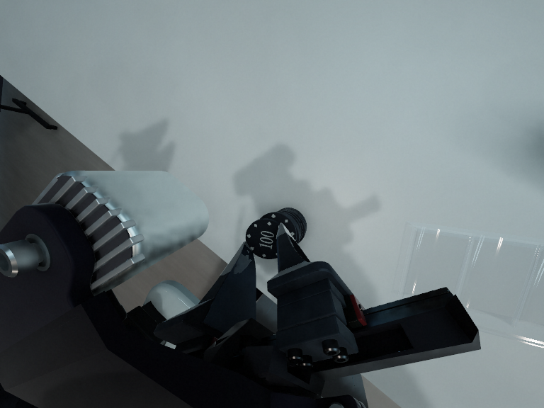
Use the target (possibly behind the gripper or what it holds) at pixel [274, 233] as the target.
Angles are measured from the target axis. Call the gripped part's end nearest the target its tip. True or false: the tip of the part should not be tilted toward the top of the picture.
True
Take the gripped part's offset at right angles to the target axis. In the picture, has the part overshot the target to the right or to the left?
It has overshot to the left.
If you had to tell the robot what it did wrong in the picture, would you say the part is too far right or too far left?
I'd say it's too far left.
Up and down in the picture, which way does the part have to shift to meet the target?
Up
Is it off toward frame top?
No
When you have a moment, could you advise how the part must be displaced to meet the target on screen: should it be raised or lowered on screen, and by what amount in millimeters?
Raised, 3.5 mm
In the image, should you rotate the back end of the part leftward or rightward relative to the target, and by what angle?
Leftward, 7°
